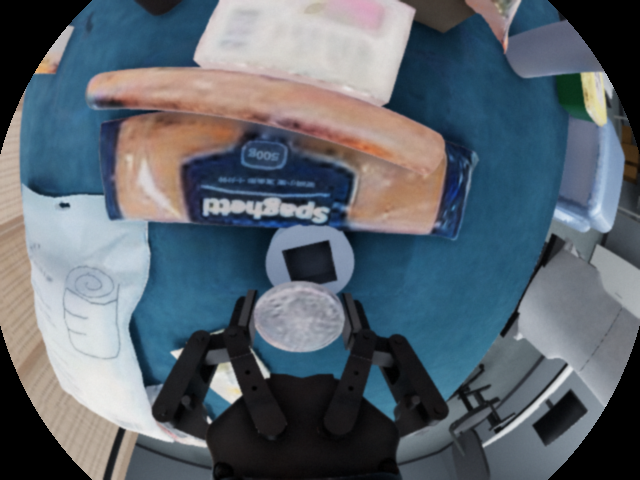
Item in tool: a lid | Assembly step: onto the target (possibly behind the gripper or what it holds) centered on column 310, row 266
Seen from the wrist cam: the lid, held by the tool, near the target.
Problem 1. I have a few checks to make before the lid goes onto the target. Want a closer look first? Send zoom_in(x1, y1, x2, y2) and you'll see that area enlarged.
zoom_in(170, 160, 410, 400)
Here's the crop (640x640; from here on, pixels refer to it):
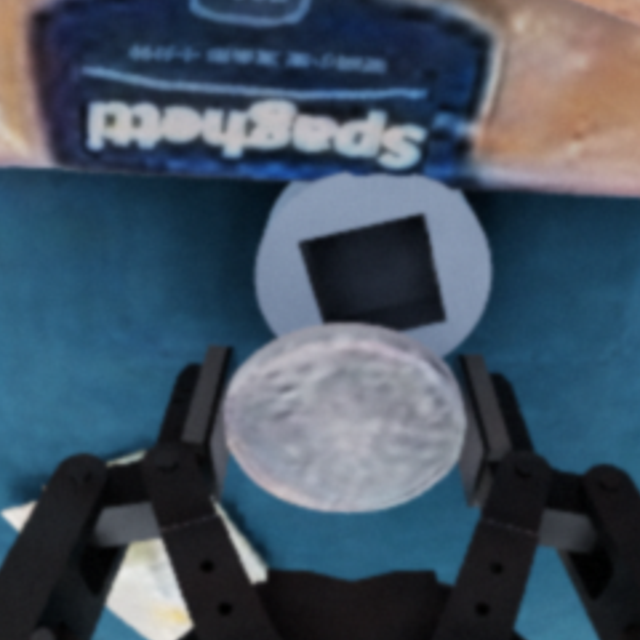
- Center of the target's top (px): (374, 283)
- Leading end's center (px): (343, 420)
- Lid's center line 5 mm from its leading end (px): (344, 433)
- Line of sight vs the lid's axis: 43°
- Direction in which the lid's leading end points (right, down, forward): [-0.08, -0.39, 0.92]
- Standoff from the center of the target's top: 12.9 mm
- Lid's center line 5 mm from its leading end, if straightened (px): (344, 433)
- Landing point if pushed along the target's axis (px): (342, 389)
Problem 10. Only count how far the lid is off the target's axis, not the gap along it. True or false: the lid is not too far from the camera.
False
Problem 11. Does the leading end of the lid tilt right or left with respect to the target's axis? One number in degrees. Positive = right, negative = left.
1
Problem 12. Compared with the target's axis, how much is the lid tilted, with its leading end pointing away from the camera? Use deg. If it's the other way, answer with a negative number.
-1
